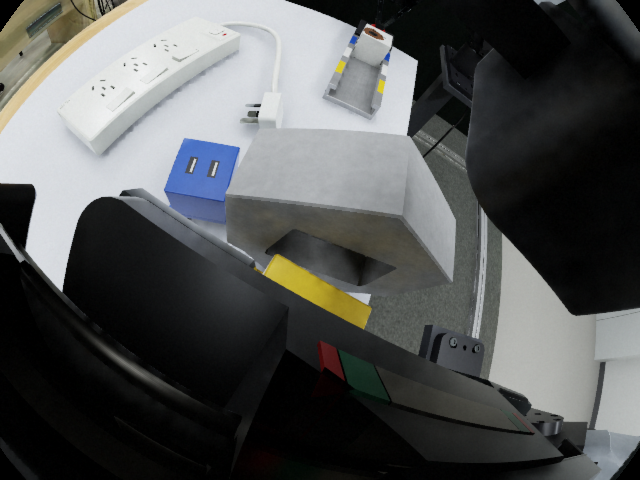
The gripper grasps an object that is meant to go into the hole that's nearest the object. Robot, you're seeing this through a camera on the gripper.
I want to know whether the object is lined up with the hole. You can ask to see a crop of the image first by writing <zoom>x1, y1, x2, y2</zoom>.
<zoom>200, 100, 450, 350</zoom>
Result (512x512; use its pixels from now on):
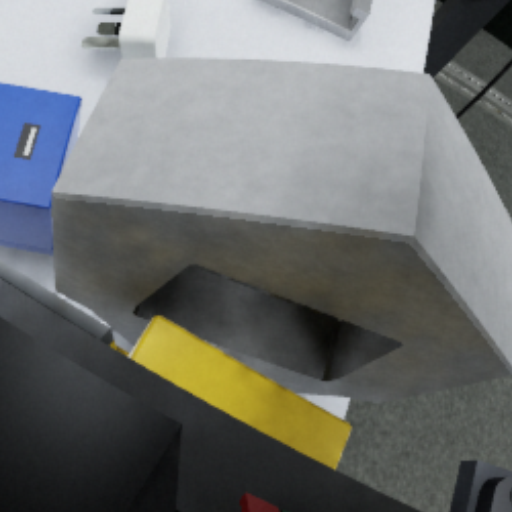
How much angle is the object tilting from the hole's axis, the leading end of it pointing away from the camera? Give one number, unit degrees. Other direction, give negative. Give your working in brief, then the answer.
If it were straight, the object would be seen about 79° from end-on
It's seen about 74° from end-on
Its rear end leans 79 - 74 = 5° nearer to the camera, so its leading end points further from the camera
So: 5
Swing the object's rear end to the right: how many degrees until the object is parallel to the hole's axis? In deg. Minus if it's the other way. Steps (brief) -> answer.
Leading end at (225, 389)
10 mm back along its center line: (205, 428)
If it were straight, that would be at (213, 432)
The difference has a component of 8.2 px to the left
At about 4.63 px/mm, that's 8.2 / 4.63 = 1.8 mm
Its rear end leans asin(1.8 / 10) = 10° that way, so its leading end points to the right
So: 10
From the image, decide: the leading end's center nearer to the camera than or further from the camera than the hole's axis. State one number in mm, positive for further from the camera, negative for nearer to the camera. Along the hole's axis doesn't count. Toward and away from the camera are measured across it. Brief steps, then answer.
Leading end at (225, 389), hole at (263, 332)
Gap along the axis ≈ 13.8 mm
Pushed straight in, it lands at (241, 331)
Its miss has a component of 5.5 px further from the camera
Scale that way ≈ 1.32 px/mm
Offset = 5.5 / 1.32 = 4.2 mm
So: 4.2
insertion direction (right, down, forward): [0.25, -0.89, 0.37]
